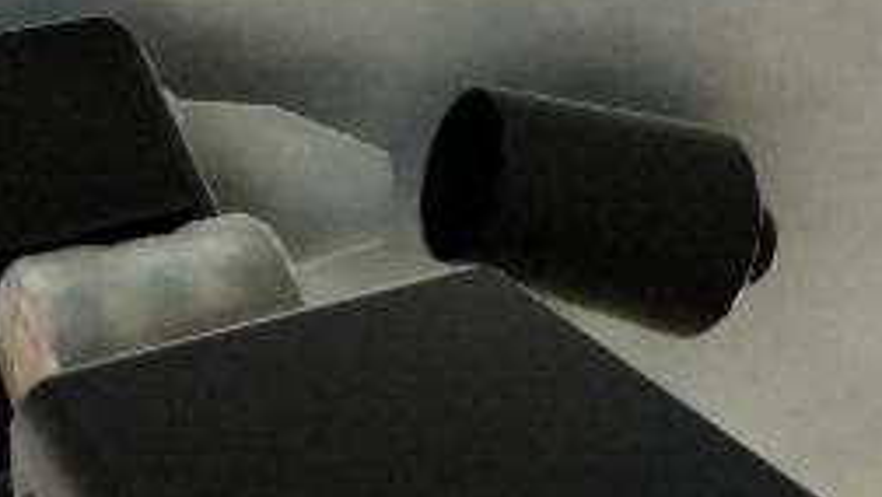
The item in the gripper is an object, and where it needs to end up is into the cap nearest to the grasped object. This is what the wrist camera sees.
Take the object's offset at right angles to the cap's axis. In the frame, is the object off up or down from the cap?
down

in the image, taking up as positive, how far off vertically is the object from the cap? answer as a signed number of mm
-3.4 mm

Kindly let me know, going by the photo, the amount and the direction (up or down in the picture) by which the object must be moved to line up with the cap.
Up, 3.4 mm

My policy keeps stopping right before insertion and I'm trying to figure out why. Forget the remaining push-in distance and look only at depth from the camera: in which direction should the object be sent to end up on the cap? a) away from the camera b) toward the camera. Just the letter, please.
b

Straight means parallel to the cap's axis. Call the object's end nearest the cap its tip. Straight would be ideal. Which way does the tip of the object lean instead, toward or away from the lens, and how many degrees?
Toward the lens, 6.4°

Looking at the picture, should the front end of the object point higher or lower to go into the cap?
lower
